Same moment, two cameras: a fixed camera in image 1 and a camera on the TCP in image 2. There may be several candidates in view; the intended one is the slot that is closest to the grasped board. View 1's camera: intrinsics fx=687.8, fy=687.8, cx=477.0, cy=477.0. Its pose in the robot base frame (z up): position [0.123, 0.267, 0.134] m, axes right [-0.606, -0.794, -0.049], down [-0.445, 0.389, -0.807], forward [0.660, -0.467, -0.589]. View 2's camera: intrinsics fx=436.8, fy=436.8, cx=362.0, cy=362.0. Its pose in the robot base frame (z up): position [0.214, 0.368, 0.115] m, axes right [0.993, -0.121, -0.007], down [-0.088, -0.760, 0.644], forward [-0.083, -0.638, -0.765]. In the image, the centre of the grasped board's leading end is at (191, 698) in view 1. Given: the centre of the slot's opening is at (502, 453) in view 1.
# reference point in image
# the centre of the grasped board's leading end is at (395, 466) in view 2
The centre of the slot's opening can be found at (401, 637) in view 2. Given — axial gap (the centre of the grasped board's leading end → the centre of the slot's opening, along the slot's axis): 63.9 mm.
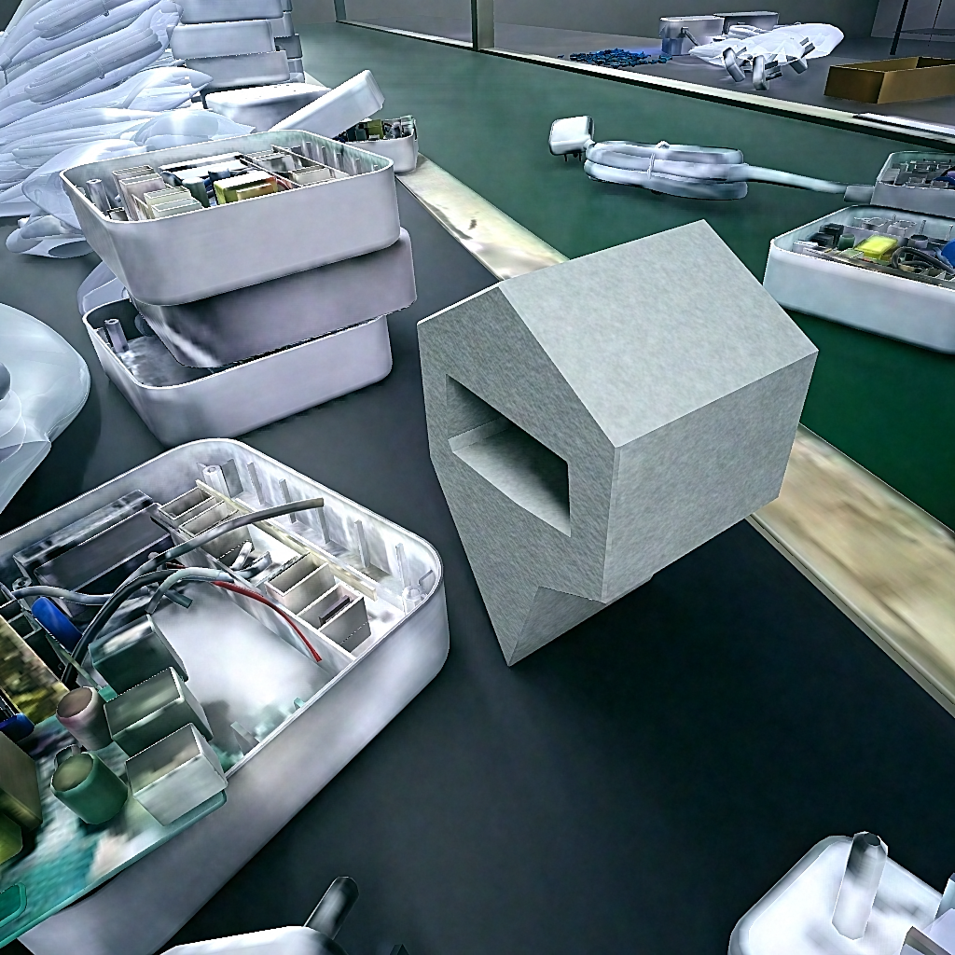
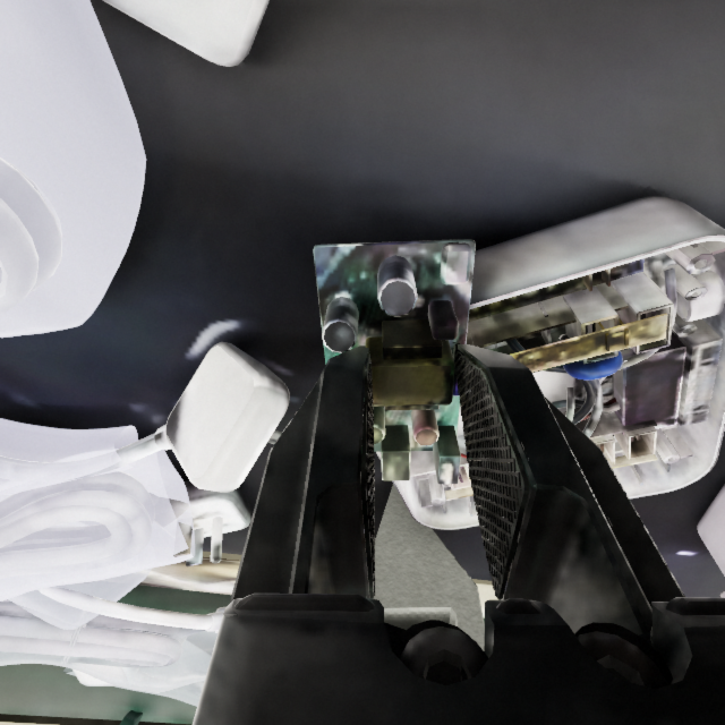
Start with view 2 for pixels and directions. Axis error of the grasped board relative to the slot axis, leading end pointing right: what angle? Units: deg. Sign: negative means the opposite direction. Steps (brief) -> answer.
Leading end at (395, 466)
50 mm back along its center line: (395, 305)
If it were straight, that would be at (387, 319)
The difference has a component of 9.3 px right
At about 4.7 px/mm, that's 9.3 / 4.7 = 2.0 mm
Its tail end leans asin(2.0 / 50) = 2° that way, so its leading end points left
Final answer: -2
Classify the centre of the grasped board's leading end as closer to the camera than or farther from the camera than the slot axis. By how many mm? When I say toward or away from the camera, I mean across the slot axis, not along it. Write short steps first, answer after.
View 2: leading end at (395, 466), slot at (401, 637)
View 1: leading end at (191, 698), slot at (502, 453)
Let g be the gap along the axis, d the offset away from view 2's camera, and s the offset to the right in view 2
s ≈ 1.5 mm
In view 2 it looks 40.7 mm out along the axis: 0.3 g + 0.95 d - 0.01 s = 40.7
In view 1 it looks 63.4 mm out along the axis: 0.88 g + 0.31 d + 0.37 s = 63.4
Solving: g = 63.4 mm, d = 22.8 mm
Final answer: 22.8 mm farther
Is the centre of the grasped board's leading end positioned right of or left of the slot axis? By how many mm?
1.5 mm right
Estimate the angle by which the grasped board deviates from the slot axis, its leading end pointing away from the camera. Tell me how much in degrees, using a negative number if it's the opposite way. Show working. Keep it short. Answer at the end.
If it were straight, the grasped board would be seen about 36° from end-on
It's seen about 43° from end-on
Its tail end leans 43 - 36 = 7° farther from the camera, so its leading end points closer to the camera
Final answer: -7
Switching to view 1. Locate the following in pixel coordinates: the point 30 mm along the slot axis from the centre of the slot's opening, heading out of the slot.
(358, 517)
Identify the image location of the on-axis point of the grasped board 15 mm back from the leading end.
(100, 751)
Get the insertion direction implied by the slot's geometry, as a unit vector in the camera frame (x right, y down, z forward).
[0.82, -0.37, 0.44]
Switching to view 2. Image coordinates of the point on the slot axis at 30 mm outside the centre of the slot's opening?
(398, 600)
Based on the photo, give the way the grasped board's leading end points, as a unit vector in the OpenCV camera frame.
[0.04, 0.84, 0.55]
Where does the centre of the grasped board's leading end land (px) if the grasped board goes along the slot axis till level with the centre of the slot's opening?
(401, 570)
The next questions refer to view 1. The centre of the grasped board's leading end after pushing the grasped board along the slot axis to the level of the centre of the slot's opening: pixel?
(501, 540)
